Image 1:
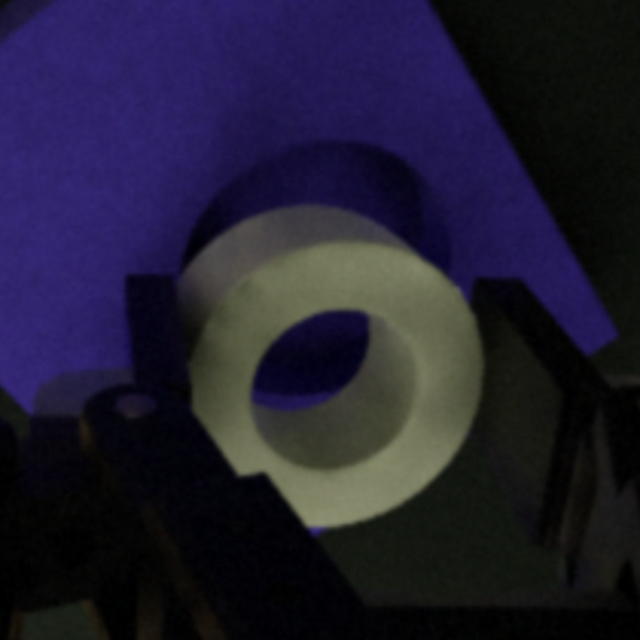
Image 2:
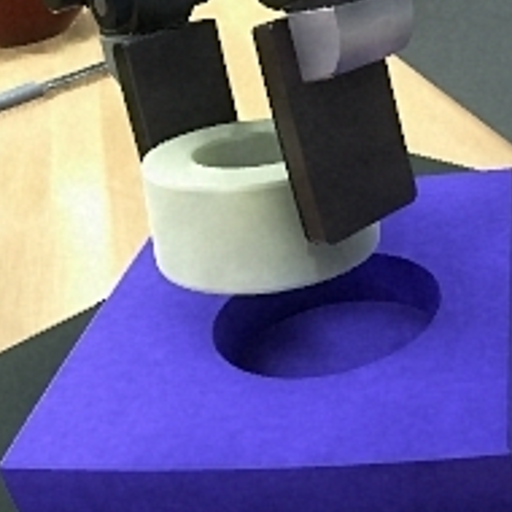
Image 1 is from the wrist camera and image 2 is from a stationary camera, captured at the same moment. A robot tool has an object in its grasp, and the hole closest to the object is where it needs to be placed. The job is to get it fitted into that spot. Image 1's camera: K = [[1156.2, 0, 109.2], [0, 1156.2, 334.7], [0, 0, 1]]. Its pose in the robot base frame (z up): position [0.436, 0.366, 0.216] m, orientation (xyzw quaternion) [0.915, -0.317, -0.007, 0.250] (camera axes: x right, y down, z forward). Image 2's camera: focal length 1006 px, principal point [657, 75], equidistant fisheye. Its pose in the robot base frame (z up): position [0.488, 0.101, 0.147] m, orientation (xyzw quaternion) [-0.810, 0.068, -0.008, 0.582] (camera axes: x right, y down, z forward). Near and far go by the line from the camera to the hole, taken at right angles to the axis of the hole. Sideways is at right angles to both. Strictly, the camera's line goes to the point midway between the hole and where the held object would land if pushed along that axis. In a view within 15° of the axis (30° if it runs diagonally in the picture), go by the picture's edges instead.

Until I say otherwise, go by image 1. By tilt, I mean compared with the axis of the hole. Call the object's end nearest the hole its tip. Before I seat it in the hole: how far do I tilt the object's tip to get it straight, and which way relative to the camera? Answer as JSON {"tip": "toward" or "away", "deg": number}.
{"tip": "toward", "deg": 6}
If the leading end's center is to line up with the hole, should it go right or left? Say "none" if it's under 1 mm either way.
right
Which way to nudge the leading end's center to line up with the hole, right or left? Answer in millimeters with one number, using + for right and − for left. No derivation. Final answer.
8.5
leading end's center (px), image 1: [295, 340]
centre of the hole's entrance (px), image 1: [316, 274]
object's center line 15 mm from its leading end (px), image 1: [325, 378]
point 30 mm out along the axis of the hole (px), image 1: [381, 362]
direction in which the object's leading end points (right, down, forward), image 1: [-0.13, -0.36, 0.92]
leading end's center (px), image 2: [268, 248]
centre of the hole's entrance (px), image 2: [325, 309]
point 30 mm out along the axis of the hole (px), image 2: [292, 167]
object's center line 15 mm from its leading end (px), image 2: [258, 173]
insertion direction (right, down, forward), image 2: [0.07, 0.94, 0.32]
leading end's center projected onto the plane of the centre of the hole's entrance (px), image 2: [284, 310]
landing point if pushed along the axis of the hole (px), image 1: [272, 301]
